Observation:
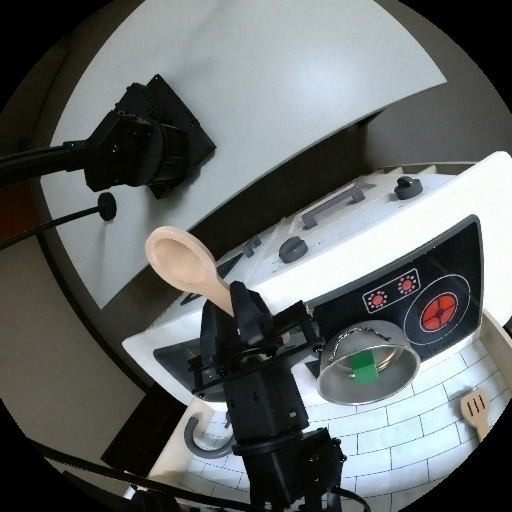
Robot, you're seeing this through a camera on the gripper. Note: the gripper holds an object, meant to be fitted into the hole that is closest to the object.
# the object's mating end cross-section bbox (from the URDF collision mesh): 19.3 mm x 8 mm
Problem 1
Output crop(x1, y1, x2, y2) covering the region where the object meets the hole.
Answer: crop(250, 280, 350, 380)
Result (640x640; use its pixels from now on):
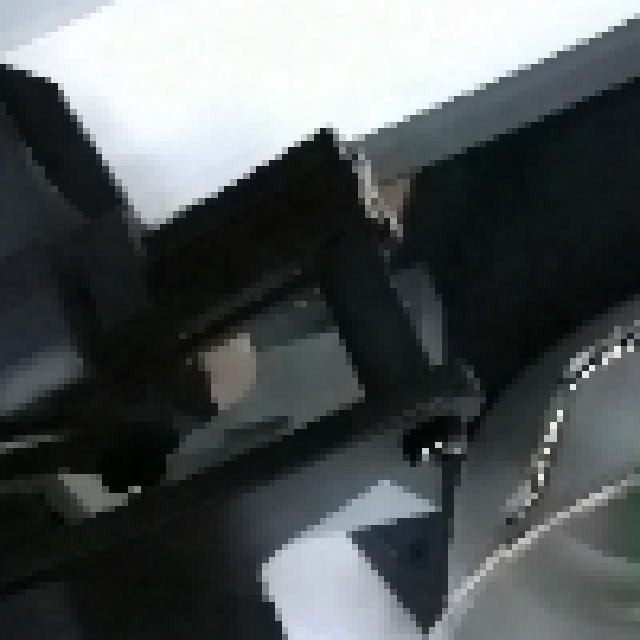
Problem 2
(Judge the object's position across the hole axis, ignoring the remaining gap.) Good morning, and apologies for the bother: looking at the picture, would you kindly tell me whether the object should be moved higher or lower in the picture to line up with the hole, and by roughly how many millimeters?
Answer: Lower, by 3.1 mm
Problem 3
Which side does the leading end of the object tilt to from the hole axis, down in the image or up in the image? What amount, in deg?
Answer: 3 deg down
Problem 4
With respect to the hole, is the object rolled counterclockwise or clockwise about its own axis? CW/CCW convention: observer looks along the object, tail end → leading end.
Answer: Counterclockwise
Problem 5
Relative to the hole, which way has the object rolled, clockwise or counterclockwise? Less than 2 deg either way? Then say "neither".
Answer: Counterclockwise
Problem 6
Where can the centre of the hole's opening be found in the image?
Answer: (230,416)
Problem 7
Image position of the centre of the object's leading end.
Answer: (220,387)
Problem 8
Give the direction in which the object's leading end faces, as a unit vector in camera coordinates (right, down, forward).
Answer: [0.60, 0.63, 0.49]
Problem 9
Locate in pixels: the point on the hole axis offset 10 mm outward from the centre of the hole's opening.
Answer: (197,397)
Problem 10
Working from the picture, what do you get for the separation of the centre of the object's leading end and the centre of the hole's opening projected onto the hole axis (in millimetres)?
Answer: 3.4
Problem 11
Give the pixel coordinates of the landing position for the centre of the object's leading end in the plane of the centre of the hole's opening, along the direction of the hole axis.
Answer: (231,394)
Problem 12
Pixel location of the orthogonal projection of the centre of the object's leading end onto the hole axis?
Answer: (219,410)
